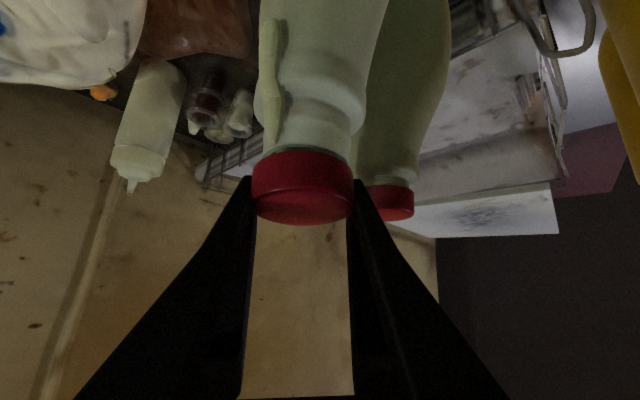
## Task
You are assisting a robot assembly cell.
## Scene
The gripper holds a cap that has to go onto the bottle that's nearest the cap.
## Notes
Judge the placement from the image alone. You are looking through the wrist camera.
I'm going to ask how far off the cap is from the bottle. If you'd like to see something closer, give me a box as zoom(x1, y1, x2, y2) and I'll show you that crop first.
zoom(210, 90, 370, 250)
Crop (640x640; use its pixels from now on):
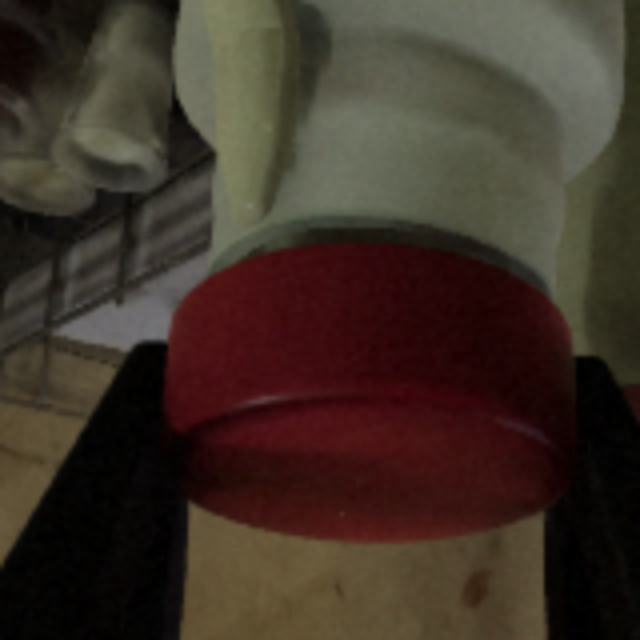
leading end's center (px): [373, 354]
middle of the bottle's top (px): [375, 303]
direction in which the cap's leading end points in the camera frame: [0.00, -0.92, 0.39]
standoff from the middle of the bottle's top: 4.6 mm
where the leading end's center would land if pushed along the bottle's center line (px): [377, 311]
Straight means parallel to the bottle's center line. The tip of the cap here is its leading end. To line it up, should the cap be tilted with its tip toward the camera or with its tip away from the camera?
Tilt it 7° with its tip toward the camera.
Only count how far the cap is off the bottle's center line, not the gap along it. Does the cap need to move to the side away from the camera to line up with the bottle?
No
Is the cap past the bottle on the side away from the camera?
Yes
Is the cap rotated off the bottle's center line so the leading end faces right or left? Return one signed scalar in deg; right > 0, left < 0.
-3
